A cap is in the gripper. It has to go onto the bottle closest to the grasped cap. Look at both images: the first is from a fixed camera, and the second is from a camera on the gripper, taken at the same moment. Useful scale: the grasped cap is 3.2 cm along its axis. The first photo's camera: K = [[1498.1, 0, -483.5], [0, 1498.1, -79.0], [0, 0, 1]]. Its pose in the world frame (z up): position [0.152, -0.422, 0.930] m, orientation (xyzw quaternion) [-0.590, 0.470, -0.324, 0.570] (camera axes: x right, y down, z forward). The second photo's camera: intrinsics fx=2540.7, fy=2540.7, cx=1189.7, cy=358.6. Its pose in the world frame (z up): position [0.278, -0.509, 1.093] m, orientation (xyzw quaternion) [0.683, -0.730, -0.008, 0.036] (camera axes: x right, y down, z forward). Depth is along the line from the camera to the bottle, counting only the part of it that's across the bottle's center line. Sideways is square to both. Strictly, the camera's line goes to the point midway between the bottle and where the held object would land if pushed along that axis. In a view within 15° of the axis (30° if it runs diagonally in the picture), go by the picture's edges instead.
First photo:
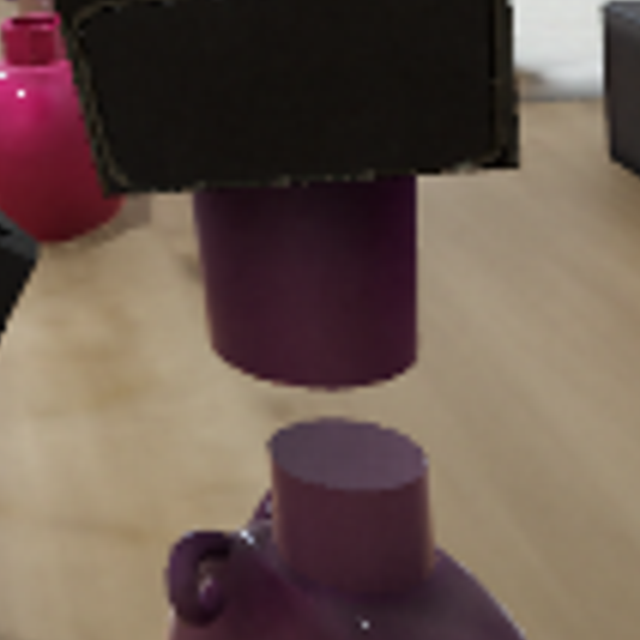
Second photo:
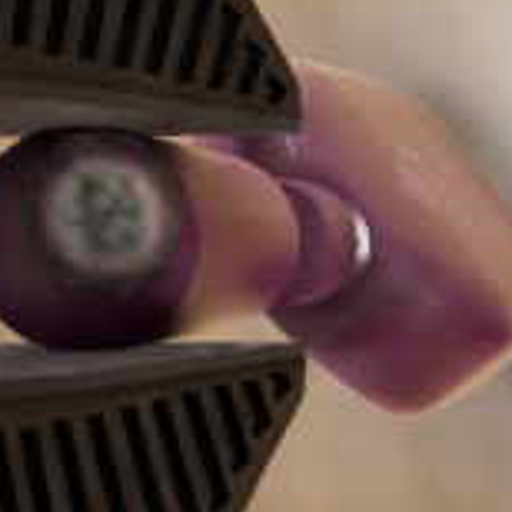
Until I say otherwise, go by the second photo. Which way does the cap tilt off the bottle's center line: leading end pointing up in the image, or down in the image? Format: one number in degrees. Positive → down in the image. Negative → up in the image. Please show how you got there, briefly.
Leading end at [212, 241]
30 mm back along its center line: [80, 239]
If it were straight, that would be at [76, 247]
The difference has a component of 7.6 px up in the image
At about 13.39 px/mm, that's 7.6 / 13.39 = 0.6 mm
Its tail end leans asin(0.6 / 30) = 1° that way, so its leading end points down in the image
Final answer: 1

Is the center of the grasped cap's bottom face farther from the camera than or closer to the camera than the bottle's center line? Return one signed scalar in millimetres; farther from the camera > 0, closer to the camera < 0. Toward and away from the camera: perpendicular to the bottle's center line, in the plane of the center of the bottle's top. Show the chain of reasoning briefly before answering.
The second photo: leading end at [212, 241], bottle at [266, 243]
The first photo: leading end at [311, 351], bottle at [345, 452]
Let g be the gap along the axis, d the offset away from the second photo's camera, and s the offset downward in the second photo
s ≈ -0.5 mm
In the second photo it looks 4.4 mm out along the axis: 0.3 g + 0.95 d = 4.4
In the first photo it looks 7.7 mm out along the axis: 0.88 g - 0.04 d - 0.48 s = 7.7
Solving: g = 8.6 mm, d = 1.9 mm
Final answer: 1.9

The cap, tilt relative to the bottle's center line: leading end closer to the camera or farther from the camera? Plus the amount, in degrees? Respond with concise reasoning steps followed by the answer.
Leading end at [212, 241]
30 mm back along its center line: [80, 239]
If it were straight, that would be at [76, 247]
The difference has a component of 4.5 px closer to the camera
At about 13.57 px/mm, that's 4.5 / 13.57 = 0.3 mm
Its tail end leans asin(0.3 / 30) = 1° that way, so its leading end points farther from the camera
Final answer: 1° farther

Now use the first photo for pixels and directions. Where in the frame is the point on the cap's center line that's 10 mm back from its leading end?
[302, 234]

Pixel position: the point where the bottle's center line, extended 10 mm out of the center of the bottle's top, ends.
[336, 337]

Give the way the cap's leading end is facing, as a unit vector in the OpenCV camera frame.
[0.14, 0.98, 0.13]

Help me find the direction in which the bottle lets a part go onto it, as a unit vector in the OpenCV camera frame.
[0.15, 0.98, 0.14]

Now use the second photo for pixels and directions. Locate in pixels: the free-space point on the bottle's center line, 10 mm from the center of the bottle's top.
[229, 245]

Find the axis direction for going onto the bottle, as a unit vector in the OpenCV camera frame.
[-0.04, -0.06, 1.00]

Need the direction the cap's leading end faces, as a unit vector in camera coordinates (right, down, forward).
[-0.05, -0.04, 1.00]

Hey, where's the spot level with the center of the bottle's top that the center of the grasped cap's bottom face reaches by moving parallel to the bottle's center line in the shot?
[245, 239]

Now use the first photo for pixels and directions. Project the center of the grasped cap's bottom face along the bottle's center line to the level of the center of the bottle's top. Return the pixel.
[319, 448]
